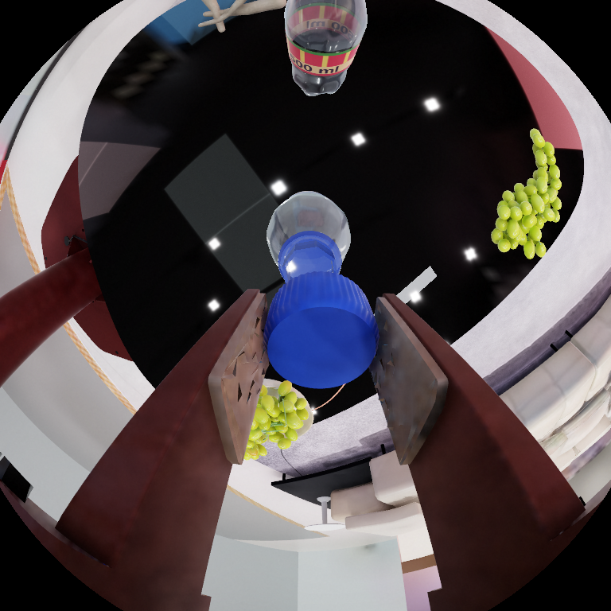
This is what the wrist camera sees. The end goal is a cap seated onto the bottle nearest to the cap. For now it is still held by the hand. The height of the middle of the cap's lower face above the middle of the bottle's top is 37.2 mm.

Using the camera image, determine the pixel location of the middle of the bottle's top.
[310, 273]

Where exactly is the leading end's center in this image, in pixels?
[319, 317]

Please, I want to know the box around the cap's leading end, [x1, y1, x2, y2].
[269, 271, 369, 355]

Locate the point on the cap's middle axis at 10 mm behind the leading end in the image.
[321, 338]

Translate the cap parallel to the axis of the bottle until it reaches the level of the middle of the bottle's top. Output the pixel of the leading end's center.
[315, 274]

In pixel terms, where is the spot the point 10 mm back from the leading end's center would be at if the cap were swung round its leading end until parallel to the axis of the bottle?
[321, 337]

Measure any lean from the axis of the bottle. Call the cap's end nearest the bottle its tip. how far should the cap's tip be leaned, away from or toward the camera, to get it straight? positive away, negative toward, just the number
+3°

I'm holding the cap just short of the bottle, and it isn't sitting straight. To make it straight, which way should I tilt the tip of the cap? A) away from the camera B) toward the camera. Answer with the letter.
A

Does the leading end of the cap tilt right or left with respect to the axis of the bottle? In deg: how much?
1 degree right

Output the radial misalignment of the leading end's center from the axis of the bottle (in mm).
2
